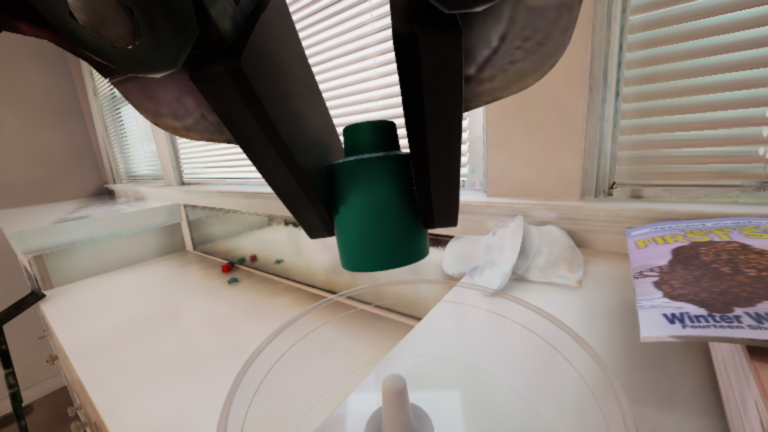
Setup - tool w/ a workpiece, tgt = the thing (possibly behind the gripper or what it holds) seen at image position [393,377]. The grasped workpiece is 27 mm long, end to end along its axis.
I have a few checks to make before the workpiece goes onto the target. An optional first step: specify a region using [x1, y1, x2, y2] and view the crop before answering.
[170, 52, 550, 432]
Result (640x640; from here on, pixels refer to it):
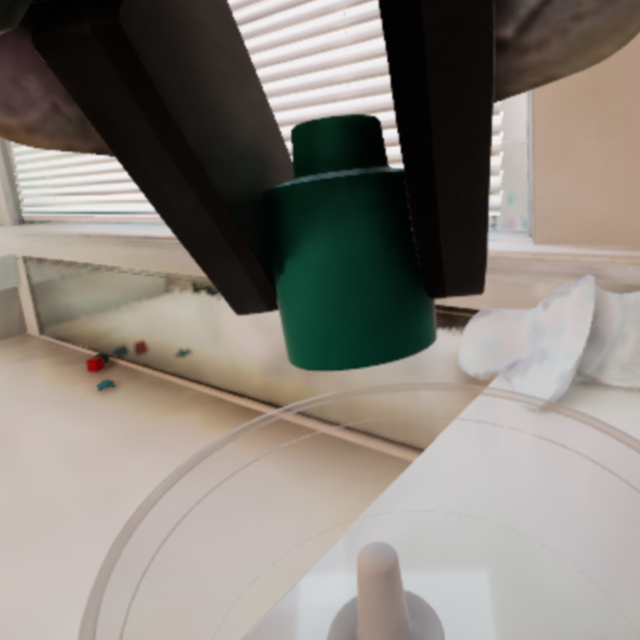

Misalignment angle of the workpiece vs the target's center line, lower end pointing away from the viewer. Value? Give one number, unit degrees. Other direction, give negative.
-7

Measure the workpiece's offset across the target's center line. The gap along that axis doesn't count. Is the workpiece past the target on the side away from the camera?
No

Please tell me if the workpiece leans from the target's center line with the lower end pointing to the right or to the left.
right

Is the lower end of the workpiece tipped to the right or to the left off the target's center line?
right

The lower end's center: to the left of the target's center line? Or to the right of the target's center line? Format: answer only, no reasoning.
right
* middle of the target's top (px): (376, 548)
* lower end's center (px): (364, 350)
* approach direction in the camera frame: [0.09, 0.97, 0.23]
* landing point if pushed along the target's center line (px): (384, 568)
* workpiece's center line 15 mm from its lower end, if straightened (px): (352, 229)
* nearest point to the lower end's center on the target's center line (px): (356, 340)
